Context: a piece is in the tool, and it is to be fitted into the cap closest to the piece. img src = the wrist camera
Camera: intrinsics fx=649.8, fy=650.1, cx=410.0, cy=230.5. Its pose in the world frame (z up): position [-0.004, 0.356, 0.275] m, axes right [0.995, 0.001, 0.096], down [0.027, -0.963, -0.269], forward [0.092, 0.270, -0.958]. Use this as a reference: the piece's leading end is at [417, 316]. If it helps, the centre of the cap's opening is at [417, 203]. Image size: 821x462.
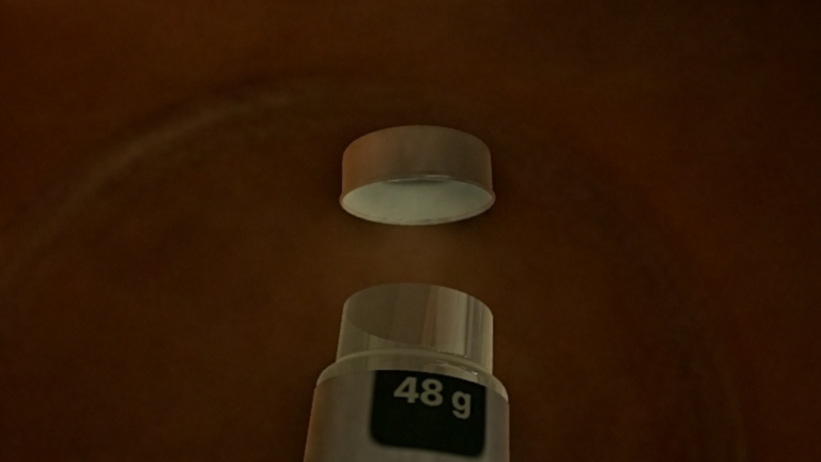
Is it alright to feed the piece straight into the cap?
No. Tilt the piece's rear end 5° right and 16° farther from the camera, pivoting on its leading end. Move the piece 6 mm farther from the camera. Then push it straight in.
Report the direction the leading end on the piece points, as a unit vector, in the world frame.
[0.10, 0.96, -0.26]
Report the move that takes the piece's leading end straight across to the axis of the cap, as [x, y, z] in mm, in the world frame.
[1.0, 0.0, -5.8]
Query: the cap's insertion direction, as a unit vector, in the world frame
[-0.02, 1.00, 0.00]
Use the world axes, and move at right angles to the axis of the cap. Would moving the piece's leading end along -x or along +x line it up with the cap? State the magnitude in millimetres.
+x, 1 mm
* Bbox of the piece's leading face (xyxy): [343, 282, 492, 345]
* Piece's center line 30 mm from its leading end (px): [407, 444]
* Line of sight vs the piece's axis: 66°
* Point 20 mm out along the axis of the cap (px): [418, 278]
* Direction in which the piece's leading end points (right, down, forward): [0.08, -0.85, 0.52]
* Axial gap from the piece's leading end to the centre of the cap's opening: 31 mm
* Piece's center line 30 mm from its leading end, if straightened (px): [420, 448]
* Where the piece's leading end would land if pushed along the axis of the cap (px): [415, 195]
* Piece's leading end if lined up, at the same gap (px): [419, 320]
